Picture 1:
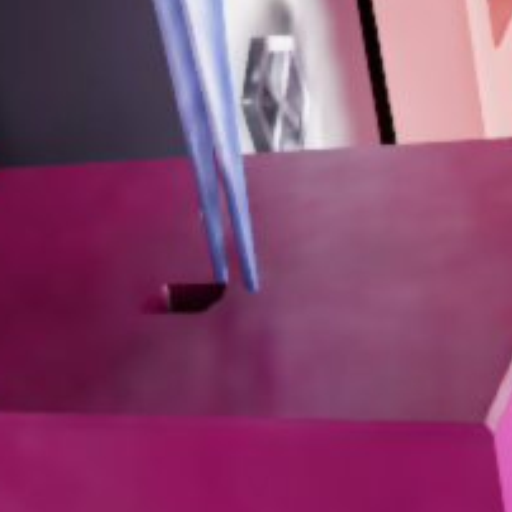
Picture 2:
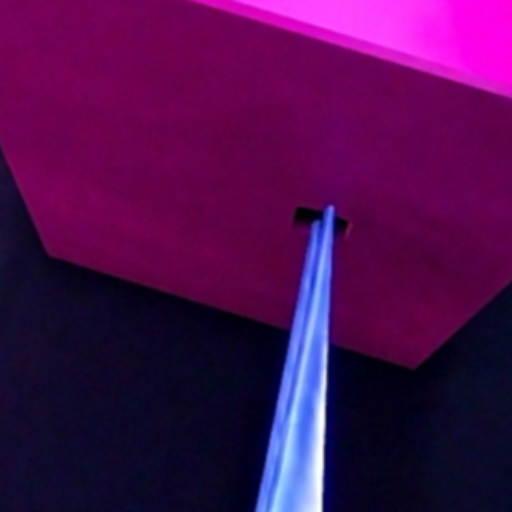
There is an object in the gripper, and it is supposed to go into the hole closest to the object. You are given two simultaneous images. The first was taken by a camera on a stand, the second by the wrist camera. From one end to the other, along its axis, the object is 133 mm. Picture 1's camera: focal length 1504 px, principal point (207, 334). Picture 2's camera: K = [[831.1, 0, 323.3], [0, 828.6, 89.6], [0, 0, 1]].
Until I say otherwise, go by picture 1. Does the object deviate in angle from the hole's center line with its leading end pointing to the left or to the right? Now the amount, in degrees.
3° left
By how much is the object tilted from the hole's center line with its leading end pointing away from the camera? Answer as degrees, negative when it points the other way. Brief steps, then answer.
If it were straight, the object would be seen about 66° from end-on
It's seen about 56° from end-on
Its tail end leans 66 - 56 = 10° nearer to the camera, so its leading end points further from the camera
Final answer: 10
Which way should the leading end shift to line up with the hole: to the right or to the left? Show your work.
Leading end at (237, 284), hole at (185, 298)
Gap along the axis ≈ 1.2 mm
Pushed straight in, it lands at (239, 296)
Its miss has a component of 53.9 px to the right
Scale that way ≈ 10.81 px/mm
Offset = 53.9 / 10.81 = 5.0 mm
Final answer: Left
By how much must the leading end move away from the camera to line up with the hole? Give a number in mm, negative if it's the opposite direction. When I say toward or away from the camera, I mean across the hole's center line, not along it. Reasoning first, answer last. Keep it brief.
Picture 1: leading end at (237, 284), hole at (185, 298)
Picture 2: leading end at (323, 215), hole at (320, 225)
Let g be the gap along the axis, d the offset away from picture 1's camera, and s the offset to the right in picture 1
s ≈ 5.0 mm
In picture 1 it looks 0.1 mm out along the axis: 0.92 g + 0.4 d - 0.01 s = 0.1
In picture 2 it looks 0.0 mm across the axis (right is positive): -0.9 d - 0.44 s = 0.0
Solving: g = 1.2 mm, d = -2.4 mm
Final answer: 2.4
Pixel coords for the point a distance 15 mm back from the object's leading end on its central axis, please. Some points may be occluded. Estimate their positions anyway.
(213, 141)
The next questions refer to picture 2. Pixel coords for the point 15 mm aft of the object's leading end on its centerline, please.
(306, 361)
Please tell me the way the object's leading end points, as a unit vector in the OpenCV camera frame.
[0.10, -0.78, 0.62]
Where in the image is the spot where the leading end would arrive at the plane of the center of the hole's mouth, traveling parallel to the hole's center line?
(326, 205)
